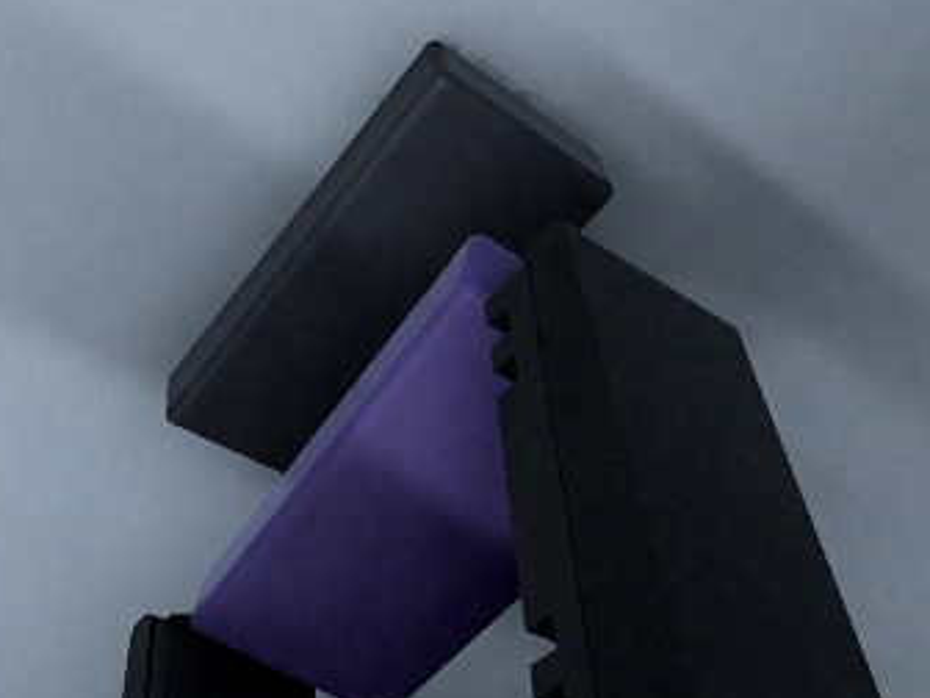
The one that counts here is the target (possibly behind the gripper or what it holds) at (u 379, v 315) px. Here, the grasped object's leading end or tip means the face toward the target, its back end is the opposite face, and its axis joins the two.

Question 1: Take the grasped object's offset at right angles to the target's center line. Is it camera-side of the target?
No.
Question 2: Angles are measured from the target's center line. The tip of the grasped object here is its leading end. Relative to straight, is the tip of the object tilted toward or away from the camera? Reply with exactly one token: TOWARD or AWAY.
AWAY
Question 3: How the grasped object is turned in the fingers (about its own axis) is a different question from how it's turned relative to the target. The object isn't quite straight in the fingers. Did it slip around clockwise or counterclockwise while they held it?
It slipped around counterclockwise, 6 degrees.
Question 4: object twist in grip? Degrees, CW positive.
-6°
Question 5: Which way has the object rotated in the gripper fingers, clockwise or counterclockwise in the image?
Counterclockwise
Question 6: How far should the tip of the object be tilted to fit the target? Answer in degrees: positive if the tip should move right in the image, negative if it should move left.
-14°
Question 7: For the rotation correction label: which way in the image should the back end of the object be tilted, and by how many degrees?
Right, 14°
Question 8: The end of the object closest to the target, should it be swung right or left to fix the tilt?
It should be swung left.
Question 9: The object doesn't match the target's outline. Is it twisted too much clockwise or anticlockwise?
anticlockwise
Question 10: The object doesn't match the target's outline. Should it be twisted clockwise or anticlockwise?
clockwise
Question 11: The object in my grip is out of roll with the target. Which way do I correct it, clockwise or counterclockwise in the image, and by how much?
Clockwise, by 6°.
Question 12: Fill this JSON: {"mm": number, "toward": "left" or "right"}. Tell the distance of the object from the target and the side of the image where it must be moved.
{"mm": 2.1, "toward": "left"}
